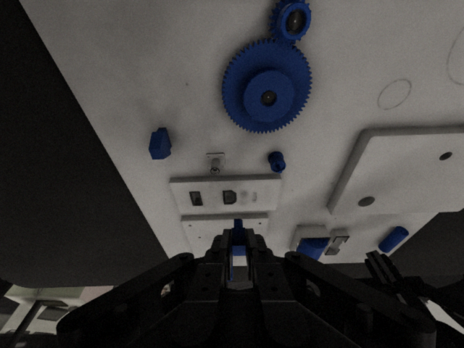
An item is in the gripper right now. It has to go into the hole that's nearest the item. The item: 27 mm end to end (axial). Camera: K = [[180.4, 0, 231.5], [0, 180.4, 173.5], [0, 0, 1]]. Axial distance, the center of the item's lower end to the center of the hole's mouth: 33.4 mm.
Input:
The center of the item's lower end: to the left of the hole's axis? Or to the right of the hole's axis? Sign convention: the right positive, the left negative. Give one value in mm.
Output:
8.4
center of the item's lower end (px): [238, 223]
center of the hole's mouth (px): [229, 197]
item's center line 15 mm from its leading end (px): [238, 238]
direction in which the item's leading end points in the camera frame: [0.00, -0.70, 0.71]
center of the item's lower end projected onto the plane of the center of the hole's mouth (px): [237, 197]
